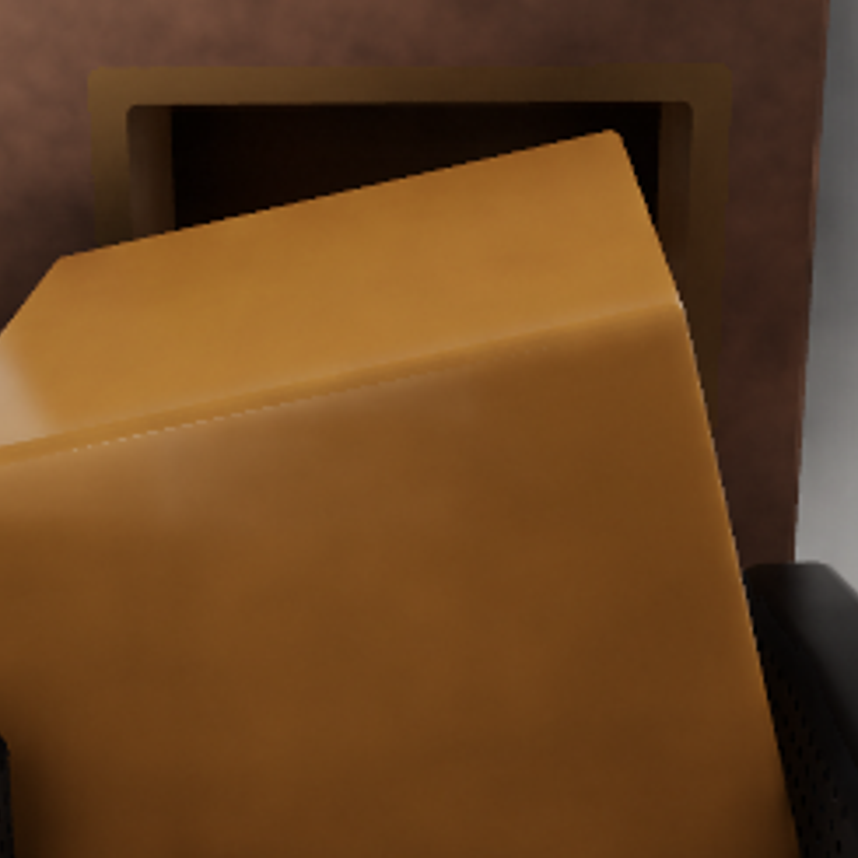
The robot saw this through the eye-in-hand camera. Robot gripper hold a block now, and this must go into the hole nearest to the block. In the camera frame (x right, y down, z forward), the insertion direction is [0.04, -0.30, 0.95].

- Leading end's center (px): [397, 458]
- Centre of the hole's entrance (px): [408, 366]
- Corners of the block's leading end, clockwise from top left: [51, 252], [618, 126], [731, 656], [198, 758]
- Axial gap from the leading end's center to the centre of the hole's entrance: 0.94 cm
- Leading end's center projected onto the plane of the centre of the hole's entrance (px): [401, 406]
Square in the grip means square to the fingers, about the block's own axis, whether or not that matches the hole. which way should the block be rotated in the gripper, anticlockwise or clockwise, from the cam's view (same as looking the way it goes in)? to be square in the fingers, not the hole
clockwise
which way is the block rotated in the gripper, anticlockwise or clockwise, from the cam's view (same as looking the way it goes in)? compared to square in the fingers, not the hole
anticlockwise
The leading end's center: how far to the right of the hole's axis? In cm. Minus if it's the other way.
-0.03
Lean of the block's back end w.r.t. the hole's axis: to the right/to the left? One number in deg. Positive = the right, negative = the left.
-0.4
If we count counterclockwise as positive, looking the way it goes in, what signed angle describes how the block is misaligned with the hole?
13.1°
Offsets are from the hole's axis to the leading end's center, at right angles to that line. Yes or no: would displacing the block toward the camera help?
Yes
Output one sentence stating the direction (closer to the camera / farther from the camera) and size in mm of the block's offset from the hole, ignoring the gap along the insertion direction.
The block is 3.3 mm farther from the camera.
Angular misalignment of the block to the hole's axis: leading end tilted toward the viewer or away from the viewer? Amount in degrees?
Away, 2.6 degrees
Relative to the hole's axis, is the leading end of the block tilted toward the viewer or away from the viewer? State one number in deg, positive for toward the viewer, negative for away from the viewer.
-2.6
